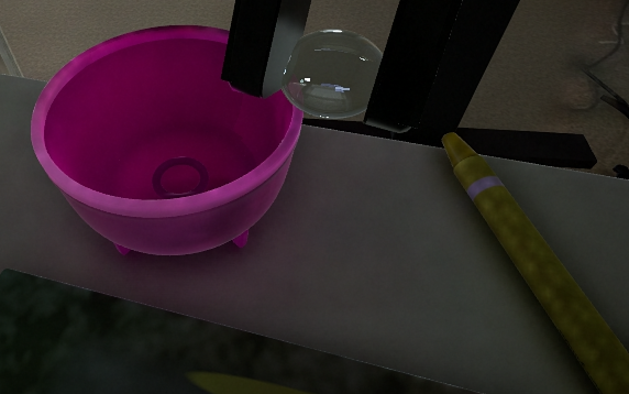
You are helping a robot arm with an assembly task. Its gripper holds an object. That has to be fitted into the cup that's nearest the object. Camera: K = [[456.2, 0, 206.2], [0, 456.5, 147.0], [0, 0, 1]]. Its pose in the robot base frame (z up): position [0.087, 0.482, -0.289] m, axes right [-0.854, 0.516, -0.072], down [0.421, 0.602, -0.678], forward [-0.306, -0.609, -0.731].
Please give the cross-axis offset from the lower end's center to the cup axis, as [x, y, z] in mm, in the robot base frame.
[23.8, -23.8, 0.0]

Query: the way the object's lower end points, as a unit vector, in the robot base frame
[-0.14, -0.13, -0.98]

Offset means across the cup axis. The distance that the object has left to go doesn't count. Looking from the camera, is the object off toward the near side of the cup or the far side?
Near side

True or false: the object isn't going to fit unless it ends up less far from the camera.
False

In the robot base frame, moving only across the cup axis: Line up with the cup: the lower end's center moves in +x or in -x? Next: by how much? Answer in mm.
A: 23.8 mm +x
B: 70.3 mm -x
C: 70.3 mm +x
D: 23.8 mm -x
A

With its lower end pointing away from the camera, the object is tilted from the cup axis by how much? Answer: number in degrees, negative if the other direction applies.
+11

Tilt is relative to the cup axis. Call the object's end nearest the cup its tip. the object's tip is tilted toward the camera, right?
no
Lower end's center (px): [330, 83]
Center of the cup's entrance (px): [166, 98]
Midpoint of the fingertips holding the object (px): [321, 95]
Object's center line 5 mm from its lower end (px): [333, 65]
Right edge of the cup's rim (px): [294, 94]
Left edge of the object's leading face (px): [280, 86]
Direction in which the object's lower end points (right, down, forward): [0.13, 0.53, 0.84]
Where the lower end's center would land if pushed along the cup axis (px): [325, 115]
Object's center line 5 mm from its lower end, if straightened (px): [333, 61]
